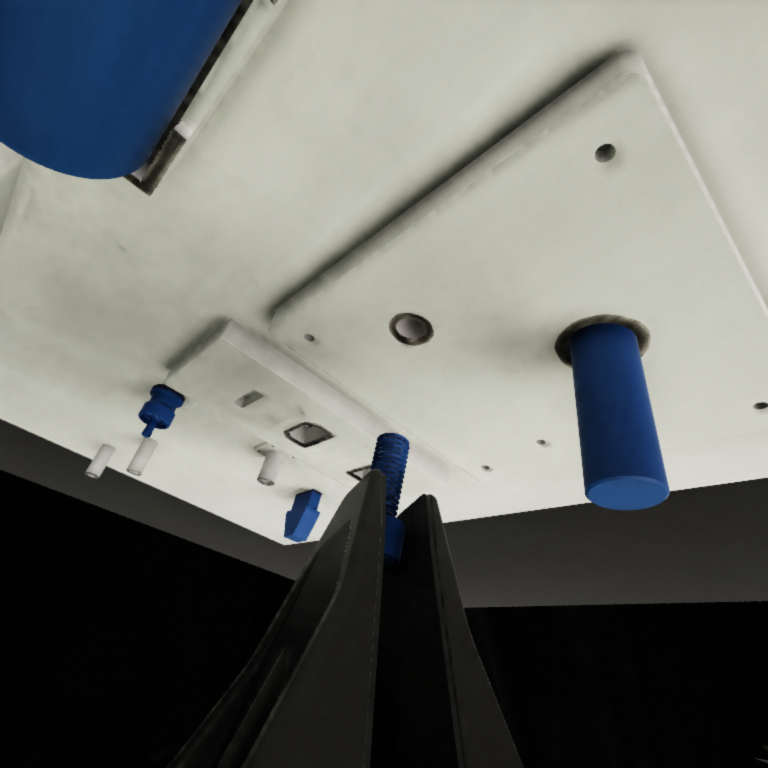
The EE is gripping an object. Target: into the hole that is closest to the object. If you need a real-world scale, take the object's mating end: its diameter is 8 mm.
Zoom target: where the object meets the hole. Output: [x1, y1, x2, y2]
[290, 280, 520, 510]
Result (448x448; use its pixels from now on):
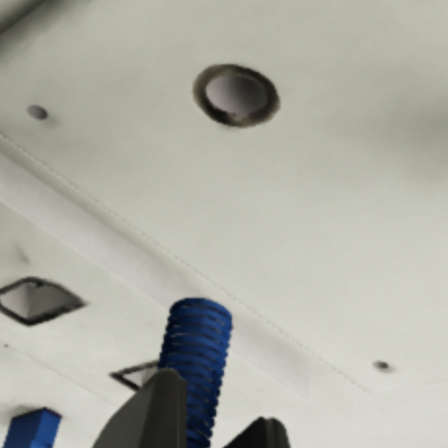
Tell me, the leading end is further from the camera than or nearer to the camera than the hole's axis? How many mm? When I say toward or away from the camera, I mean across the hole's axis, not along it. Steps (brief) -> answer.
Leading end at [202, 314], hole at [235, 97]
Gap along the axis ≈ 33.9 mm
Pushed straight in, it lands at [245, 111]
Its miss has a component of 12.3 px further from the camera
Scale that way ≈ 4.64 px/mm
Offset = 12.3 / 4.64 = 2.7 mm
So: 2.7 mm further
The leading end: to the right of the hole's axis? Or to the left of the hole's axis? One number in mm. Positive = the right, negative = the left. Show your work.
Leading end at [202, 314], hole at [235, 97]
Gap along the axis ≈ 33.9 mm
Pushed straight in, it lands at [245, 111]
Its miss has a component of 12.4 px to the right
Scale that way ≈ 6.97 px/mm
Offset = 12.4 / 6.97 = 1.8 mm
So: 1.8
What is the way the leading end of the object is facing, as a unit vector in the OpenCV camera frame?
[0.19, -0.79, 0.58]
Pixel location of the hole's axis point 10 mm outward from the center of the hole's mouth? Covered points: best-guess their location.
[223, 150]
